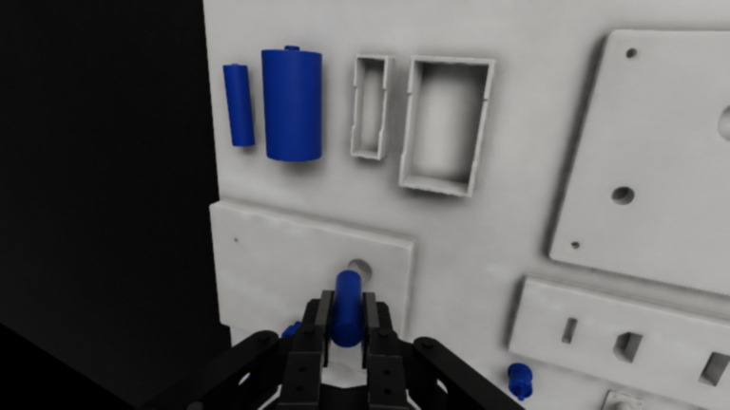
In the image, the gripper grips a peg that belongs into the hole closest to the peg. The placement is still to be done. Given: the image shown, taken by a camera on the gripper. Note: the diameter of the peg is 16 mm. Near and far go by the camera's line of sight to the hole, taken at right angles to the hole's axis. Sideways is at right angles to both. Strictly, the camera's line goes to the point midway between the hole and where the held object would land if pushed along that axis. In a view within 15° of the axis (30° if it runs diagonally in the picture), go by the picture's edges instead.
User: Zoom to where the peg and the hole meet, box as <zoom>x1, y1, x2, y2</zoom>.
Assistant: <zoom>250, 220, 390, 360</zoom>
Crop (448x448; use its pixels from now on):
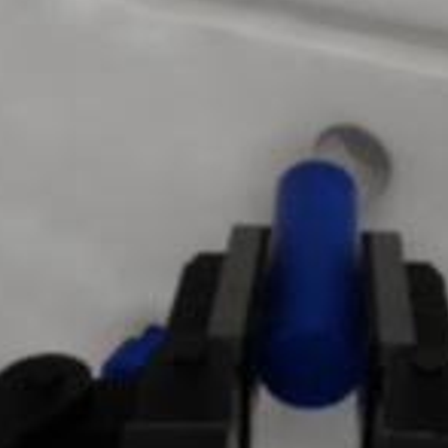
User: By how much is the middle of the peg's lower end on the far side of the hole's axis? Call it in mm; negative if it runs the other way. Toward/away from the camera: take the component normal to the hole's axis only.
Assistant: +5
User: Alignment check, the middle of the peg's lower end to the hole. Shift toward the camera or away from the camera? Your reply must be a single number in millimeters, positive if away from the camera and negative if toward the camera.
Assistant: -5
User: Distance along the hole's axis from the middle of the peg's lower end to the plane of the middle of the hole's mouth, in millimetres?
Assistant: 8 mm
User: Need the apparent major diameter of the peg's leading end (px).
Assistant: 82 px
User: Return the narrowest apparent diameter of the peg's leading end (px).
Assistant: 70 px
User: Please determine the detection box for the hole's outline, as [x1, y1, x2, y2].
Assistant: [312, 125, 391, 201]
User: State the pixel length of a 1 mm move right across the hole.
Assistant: 5.1
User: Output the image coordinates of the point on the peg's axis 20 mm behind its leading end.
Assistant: (314, 256)
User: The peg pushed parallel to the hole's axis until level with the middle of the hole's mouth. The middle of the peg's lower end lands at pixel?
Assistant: (331, 174)
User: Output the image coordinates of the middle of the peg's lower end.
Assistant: (316, 194)
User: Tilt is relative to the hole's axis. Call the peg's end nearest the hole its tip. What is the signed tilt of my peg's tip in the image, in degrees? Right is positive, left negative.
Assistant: -20°
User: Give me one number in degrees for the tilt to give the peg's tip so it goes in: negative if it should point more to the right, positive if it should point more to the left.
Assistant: -20°
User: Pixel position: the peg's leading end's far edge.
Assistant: (295, 224)
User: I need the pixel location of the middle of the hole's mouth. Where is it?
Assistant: (351, 163)
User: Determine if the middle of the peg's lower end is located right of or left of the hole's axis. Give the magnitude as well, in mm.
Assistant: left, 2 mm
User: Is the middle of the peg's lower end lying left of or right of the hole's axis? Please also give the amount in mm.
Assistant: left, 2 mm
